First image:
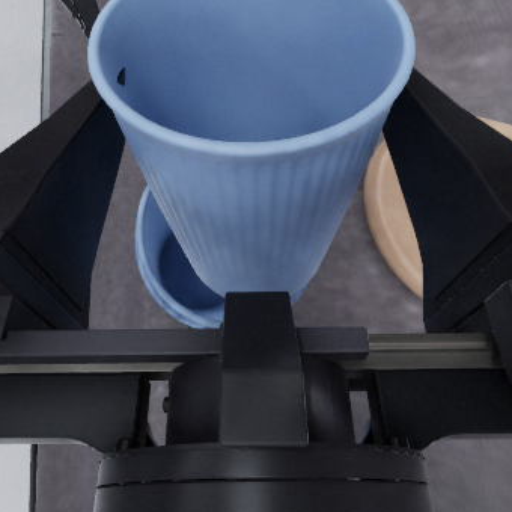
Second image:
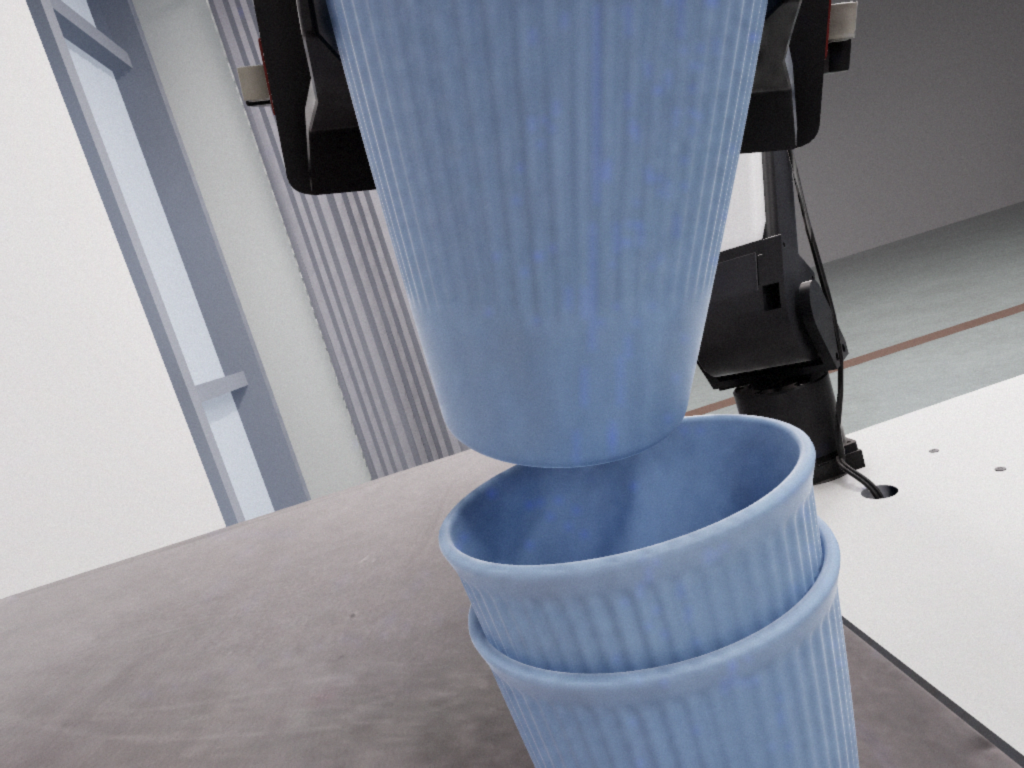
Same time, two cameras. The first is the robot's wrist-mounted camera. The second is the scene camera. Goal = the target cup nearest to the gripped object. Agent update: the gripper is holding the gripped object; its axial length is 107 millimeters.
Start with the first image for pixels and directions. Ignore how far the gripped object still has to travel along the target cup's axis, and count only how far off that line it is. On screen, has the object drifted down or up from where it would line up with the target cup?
Down
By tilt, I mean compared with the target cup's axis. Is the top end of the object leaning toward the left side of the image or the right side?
Left side
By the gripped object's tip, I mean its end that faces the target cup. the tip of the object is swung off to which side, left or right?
right
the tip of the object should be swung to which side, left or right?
left
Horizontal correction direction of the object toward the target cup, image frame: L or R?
L
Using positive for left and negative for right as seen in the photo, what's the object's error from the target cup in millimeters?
-6.6 mm
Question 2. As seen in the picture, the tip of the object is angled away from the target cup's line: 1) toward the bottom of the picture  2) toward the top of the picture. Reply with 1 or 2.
1
